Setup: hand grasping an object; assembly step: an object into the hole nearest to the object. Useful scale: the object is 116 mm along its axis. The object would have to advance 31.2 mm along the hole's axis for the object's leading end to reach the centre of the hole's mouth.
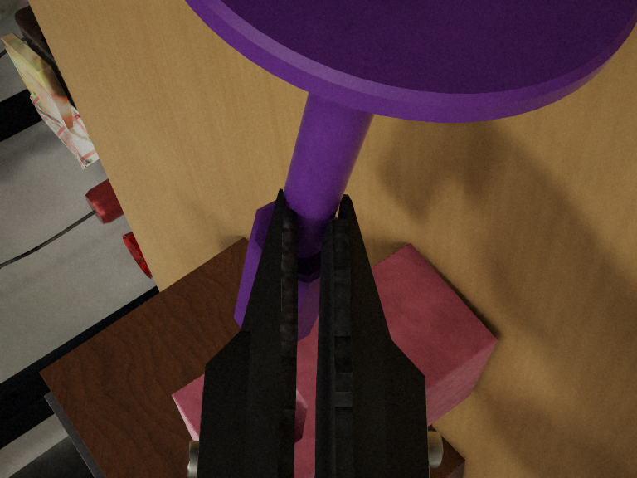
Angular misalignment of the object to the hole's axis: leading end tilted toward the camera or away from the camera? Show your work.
Leading end at [274, 313]
50 mm back along its center line: [307, 208]
If it were straight, that would be at [260, 191]
The difference has a component of 20.6 px toward the camera
At about 4.63 px/mm, that's 20.6 / 4.63 = 4.4 mm
Its rear end leans asin(4.4 / 50) = 5° that way, so its leading end points away from the camera
=> away
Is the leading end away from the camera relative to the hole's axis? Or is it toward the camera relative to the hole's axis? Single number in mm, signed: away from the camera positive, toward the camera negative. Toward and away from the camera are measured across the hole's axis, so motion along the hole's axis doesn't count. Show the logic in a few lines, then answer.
Leading end at [274, 313], hole at [264, 414]
Gap along the axis ≈ 31.2 mm
Pushed straight in, it lands at [279, 363]
Its miss has a component of 47.8 px away from the camera
Scale that way ≈ 3.58 px/mm
Offset = 47.8 / 3.58 = 13.4 mm
=> 13.4
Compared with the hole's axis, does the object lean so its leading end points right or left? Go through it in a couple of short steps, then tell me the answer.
Leading end at [274, 313]
50 mm back along its center line: [307, 208]
If it were straight, that would be at [260, 191]
The difference has a component of 43.8 px right
At about 5.58 px/mm, that's 43.8 / 5.58 = 7.8 mm
Its rear end leans asin(7.8 / 50) = 9° that way, so its leading end points left
=> left
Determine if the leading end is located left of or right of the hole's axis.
right
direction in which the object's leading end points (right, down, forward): [-0.17, 0.46, 0.87]
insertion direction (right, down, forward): [0.00, 0.52, 0.85]
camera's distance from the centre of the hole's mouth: 20.5 cm
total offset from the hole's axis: 14.6 mm
